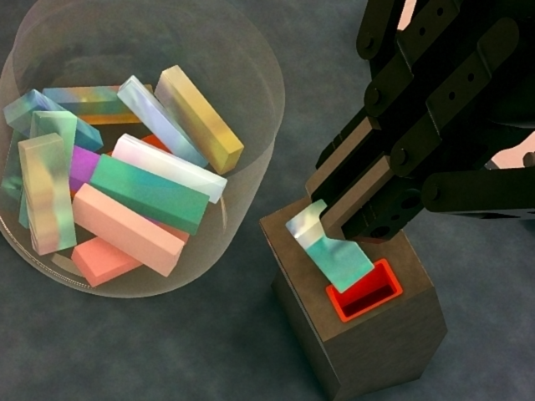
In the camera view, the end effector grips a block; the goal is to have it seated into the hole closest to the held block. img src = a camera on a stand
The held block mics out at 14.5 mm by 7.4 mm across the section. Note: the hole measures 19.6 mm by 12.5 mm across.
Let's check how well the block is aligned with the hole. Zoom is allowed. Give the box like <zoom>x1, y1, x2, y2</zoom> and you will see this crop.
<zoom>260, 170, 430, 340</zoom>
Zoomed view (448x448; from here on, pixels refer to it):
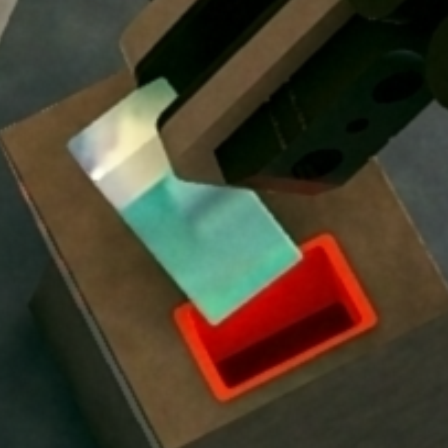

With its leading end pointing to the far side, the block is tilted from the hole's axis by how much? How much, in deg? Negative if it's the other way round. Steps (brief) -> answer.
Leading end at [244, 273]
30 mm back along its center line: [161, 169]
If it were straight, that would be at [207, 178]
The difference has a component of 26.5 px to the far side
At about 7.3 px/mm, that's 26.5 / 7.3 = 3.6 mm
Its rear end leans asin(3.6 / 30) = 7° that way, so its leading end points to the near side
Answer: -7

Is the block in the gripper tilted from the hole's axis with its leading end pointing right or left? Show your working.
Leading end at [244, 273]
30 mm back along its center line: [161, 169]
If it were straight, that would be at [207, 178]
The difference has a component of 40.6 px left
At about 8.15 px/mm, that's 40.6 / 8.15 = 5.0 mm
Its rear end leans asin(5.0 / 30) = 10° that way, so its leading end points right
Answer: Right

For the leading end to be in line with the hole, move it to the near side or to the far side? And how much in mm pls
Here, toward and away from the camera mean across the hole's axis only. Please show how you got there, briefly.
Leading end at [244, 273], hole at [274, 316]
Gap along the axis ≈ 7.8 mm
Pushed straight in, it lands at [253, 297]
Its miss has a component of 25.4 px to the far side
Scale that way ≈ 7.08 px/mm
Offset = 25.4 / 7.08 = 3.6 mm
Answer: Near side, 3.6 mm

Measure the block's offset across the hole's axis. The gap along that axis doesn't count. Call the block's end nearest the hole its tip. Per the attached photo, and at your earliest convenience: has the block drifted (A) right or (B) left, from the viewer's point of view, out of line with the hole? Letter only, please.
B

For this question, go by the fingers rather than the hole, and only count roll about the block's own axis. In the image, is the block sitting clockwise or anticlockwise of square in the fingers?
anticlockwise

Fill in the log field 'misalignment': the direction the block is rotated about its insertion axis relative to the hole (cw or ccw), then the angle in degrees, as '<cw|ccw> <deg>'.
ccw 8

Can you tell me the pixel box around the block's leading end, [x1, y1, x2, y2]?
[185, 220, 304, 328]

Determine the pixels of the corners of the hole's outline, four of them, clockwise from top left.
[185, 312], [321, 243], [364, 321], [227, 390]

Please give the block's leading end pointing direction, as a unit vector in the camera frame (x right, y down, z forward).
[0.37, 0.46, 0.81]

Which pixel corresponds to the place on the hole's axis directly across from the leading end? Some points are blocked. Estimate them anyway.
[265, 293]

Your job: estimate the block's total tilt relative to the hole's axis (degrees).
12 degrees
